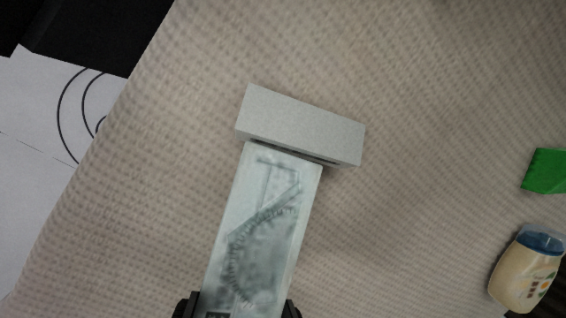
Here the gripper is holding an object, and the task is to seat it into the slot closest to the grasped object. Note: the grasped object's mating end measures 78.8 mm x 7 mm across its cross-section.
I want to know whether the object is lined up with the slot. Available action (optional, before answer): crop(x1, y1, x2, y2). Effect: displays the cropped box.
crop(160, 18, 460, 318)
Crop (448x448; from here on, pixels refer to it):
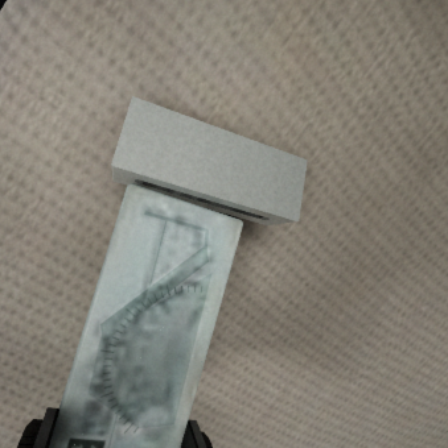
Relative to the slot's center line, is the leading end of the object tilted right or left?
Right
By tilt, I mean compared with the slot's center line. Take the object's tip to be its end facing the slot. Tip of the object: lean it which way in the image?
Left
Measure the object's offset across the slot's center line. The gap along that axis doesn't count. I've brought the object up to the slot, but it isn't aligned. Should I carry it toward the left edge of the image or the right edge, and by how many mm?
The right edge, 10 mm
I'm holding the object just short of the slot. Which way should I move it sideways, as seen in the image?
Right.
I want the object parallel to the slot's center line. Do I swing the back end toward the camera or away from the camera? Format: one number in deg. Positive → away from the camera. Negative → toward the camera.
-7
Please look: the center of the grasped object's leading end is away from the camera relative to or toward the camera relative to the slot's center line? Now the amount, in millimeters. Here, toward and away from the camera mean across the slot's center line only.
Hard to tell from this view: probably between 3 mm toward and 11 mm away. A closer look or another angle would help.
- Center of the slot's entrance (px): (205, 201)
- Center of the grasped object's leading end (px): (189, 202)
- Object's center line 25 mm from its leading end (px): (177, 240)
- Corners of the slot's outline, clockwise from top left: (143, 181), (264, 217), (258, 218), (142, 184)
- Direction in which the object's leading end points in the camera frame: [0.29, -0.95, 0.08]
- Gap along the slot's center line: 3 mm
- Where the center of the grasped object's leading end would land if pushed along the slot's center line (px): (190, 198)
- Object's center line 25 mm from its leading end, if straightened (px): (180, 241)
